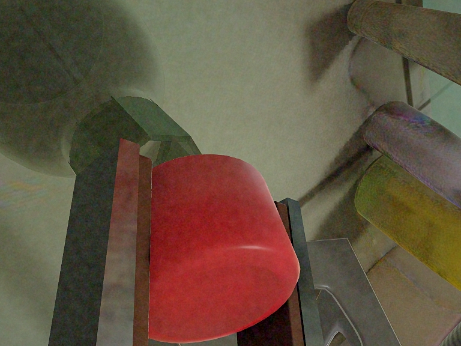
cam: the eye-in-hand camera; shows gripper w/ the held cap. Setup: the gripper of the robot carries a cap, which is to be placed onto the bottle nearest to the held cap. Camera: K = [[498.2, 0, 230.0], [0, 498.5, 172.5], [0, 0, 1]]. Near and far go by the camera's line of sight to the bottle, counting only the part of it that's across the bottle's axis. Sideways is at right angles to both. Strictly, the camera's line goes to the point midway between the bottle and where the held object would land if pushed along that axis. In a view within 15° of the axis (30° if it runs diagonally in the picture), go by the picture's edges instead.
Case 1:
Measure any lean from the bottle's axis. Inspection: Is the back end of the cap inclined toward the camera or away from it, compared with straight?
The back end is inclined 2° away from the camera.
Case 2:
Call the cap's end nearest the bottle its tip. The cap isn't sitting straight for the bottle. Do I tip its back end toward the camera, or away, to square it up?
Toward
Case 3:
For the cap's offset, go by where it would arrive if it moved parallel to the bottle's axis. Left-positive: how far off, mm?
-3 mm
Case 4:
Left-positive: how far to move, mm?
3 mm
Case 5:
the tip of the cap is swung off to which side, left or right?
right
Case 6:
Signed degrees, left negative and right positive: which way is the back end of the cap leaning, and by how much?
-20°
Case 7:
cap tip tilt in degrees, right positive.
20
